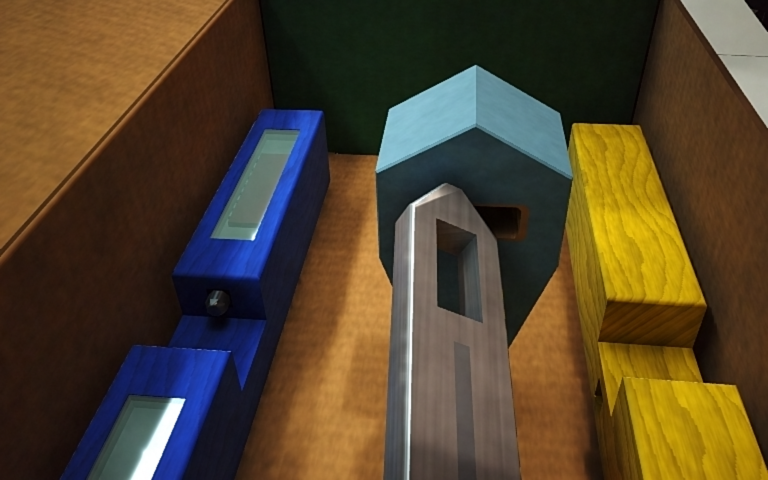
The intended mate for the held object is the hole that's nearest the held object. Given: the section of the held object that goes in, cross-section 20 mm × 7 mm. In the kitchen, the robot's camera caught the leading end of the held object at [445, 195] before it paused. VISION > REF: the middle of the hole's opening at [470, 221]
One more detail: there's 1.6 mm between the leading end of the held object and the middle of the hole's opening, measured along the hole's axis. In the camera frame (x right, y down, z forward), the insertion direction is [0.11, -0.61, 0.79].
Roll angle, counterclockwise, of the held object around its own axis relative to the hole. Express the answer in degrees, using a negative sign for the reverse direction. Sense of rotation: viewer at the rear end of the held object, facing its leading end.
-29
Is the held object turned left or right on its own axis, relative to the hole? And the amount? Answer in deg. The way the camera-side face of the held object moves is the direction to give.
29° right
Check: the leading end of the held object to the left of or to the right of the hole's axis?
Left
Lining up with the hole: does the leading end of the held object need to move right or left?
Right
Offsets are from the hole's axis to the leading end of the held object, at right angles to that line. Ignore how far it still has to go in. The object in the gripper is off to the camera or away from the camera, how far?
To the camera, 7.6 mm.
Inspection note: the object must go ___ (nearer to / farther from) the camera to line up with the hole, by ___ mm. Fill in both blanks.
Farther from, 7.6 mm
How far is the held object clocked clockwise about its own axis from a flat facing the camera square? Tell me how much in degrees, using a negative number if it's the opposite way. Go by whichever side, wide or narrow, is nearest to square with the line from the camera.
32
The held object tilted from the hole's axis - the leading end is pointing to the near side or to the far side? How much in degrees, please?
8° to the near side
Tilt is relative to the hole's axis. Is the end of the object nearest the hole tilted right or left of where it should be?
left
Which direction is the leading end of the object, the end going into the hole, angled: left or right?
left
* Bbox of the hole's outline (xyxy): [420, 203, 521, 238]
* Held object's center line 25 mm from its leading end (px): [448, 286]
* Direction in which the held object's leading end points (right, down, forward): [0.04, -0.71, 0.70]
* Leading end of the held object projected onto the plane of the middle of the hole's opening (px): [446, 190]
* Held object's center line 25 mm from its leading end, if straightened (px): [440, 272]
